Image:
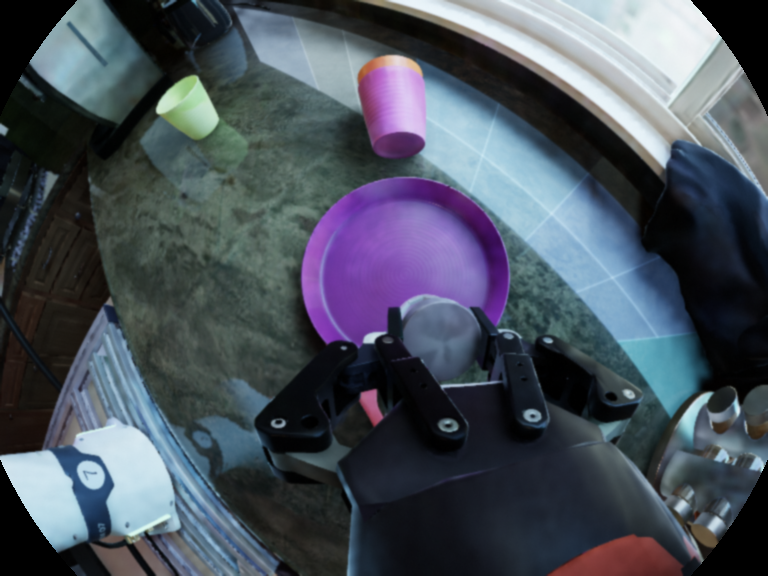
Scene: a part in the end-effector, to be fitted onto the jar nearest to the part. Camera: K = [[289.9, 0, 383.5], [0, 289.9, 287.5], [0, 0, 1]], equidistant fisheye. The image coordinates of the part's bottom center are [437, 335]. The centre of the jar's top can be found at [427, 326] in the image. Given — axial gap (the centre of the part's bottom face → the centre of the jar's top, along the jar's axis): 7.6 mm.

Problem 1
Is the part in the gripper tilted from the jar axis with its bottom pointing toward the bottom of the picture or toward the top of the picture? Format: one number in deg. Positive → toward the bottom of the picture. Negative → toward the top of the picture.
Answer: -17

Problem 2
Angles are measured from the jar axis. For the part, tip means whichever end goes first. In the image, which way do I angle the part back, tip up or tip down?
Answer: Tip down

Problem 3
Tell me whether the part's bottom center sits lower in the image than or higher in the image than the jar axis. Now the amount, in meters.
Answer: 0.0061 m lower

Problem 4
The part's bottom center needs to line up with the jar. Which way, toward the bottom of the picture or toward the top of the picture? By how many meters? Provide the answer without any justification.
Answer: 0.0061 m up
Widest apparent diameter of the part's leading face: 77 px
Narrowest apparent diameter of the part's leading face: 72 px
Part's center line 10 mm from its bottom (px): [440, 340]
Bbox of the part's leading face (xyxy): [398, 297, 473, 371]
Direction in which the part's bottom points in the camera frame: [0.00, -0.09, 1.00]
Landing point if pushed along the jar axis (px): [435, 336]
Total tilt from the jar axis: 18°
